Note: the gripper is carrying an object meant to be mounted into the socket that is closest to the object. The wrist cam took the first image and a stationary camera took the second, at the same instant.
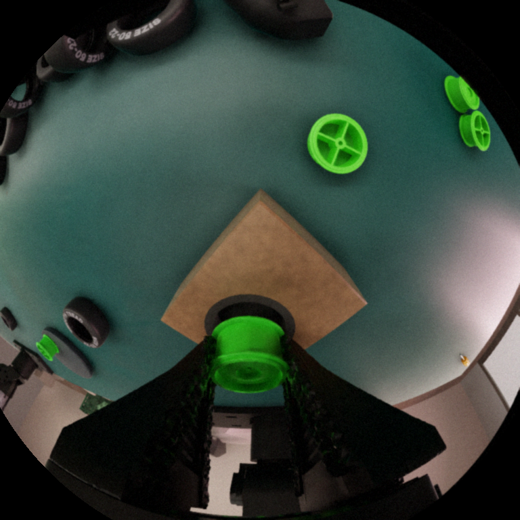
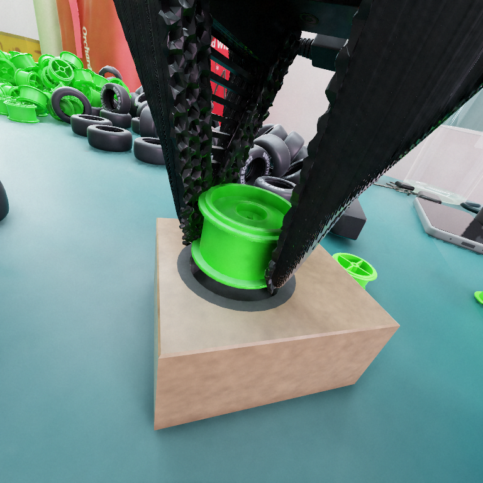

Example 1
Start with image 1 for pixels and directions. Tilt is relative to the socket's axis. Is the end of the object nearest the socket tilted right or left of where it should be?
left
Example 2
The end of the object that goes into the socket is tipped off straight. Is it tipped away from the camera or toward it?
toward
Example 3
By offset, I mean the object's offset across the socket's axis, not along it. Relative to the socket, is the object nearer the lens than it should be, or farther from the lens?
Farther
